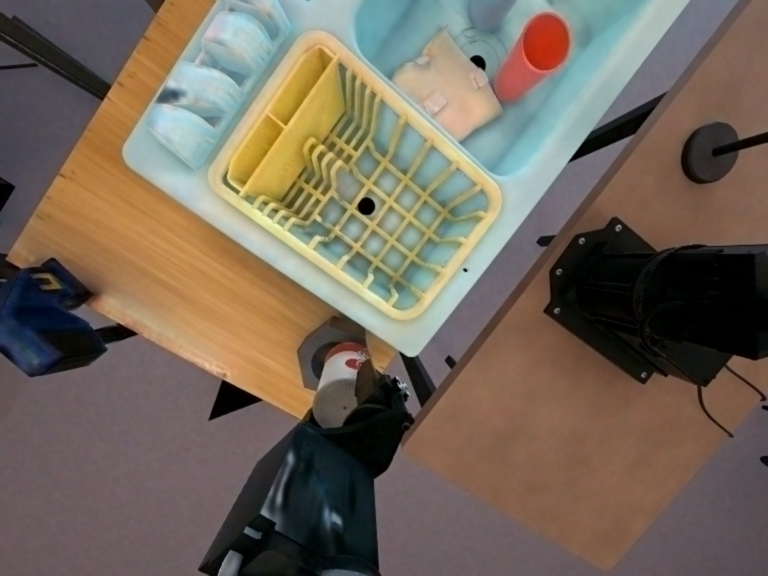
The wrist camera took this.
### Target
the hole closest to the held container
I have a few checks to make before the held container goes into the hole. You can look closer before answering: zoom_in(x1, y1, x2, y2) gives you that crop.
zoom_in(280, 270, 420, 410)
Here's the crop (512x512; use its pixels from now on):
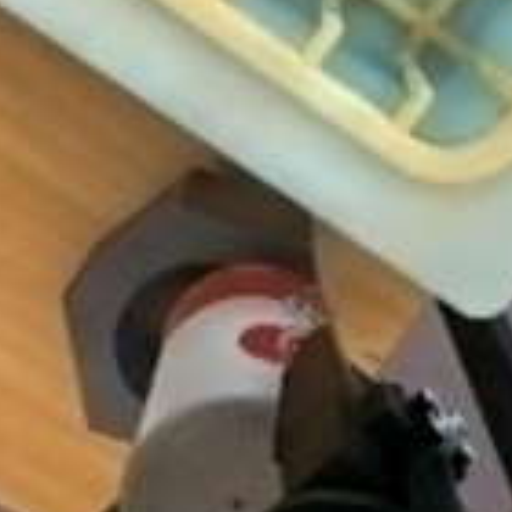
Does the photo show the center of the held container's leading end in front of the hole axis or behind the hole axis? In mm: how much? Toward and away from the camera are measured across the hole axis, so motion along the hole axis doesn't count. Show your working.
Leading end at (252, 344), hole at (200, 343)
Gap along the axis ≈ 16.0 mm
Pushed straight in, it lands at (255, 317)
Its miss has a component of 32.3 px toward the viewer
Scale that way ≈ 3.38 px/mm
Offset = 32.3 / 3.38 = 9.6 mm
=> In front, 9.6 mm
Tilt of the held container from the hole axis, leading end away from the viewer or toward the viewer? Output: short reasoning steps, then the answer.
Leading end at (252, 344)
50 mm back along its center line: (240, 474)
If it were straight, that would be at (240, 458)
The difference has a component of 16.7 px away from the viewer
At about 4.54 px/mm, that's 16.7 / 4.54 = 3.7 mm
Its tail end leans asin(3.7 / 50) = 4° that way, so its leading end points toward the viewer
=> Toward
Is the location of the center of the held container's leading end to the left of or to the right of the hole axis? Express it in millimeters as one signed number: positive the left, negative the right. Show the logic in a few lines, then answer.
Leading end at (252, 344), hole at (200, 343)
Gap along the axis ≈ 16.0 mm
Pushed straight in, it lands at (255, 317)
Its miss has a component of 49.4 px to the right
Scale that way ≈ 3.59 px/mm
Offset = 49.4 / 3.59 = 13.8 mm
=> -13.8
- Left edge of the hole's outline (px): (114, 333)
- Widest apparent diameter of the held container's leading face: 176 px
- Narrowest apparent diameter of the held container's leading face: 157 px
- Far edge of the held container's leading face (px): (238, 421)
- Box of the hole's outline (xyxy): [114, 263, 285, 421]
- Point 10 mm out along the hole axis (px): (196, 360)
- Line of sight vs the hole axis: 27°
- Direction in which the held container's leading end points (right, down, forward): [-0.10, -0.22, 0.97]
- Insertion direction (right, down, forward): [-0.10, -0.14, 0.98]
